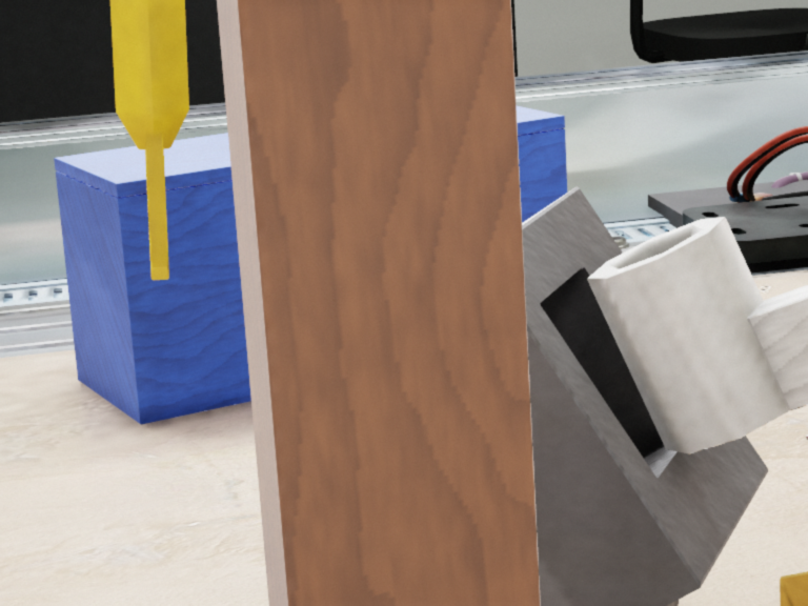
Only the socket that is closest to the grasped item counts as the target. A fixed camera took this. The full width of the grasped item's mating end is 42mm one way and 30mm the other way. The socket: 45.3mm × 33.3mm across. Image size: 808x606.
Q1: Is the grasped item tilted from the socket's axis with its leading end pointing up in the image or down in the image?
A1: up
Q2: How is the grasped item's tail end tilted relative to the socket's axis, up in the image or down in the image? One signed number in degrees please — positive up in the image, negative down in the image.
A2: -11
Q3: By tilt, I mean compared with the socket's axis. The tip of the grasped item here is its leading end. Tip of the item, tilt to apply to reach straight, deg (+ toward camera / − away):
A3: 5°
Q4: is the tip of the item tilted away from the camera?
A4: yes
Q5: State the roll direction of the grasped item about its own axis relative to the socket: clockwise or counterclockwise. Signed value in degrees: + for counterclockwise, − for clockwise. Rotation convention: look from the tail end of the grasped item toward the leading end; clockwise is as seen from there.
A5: 1
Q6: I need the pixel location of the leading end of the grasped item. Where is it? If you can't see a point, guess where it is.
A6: (636, 355)
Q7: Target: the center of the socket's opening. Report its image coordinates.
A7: (619, 368)
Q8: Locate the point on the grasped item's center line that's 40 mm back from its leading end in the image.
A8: (799, 298)
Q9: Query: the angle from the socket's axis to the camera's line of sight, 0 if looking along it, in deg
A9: 68°
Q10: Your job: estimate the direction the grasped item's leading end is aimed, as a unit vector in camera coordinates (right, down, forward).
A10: [-0.79, 0.31, 0.53]
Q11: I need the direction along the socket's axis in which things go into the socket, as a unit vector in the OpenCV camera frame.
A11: [-0.74, 0.50, 0.45]
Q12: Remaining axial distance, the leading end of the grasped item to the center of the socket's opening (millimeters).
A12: 5.2 mm
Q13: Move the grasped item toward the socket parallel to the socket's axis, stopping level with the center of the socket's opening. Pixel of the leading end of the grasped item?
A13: (617, 366)
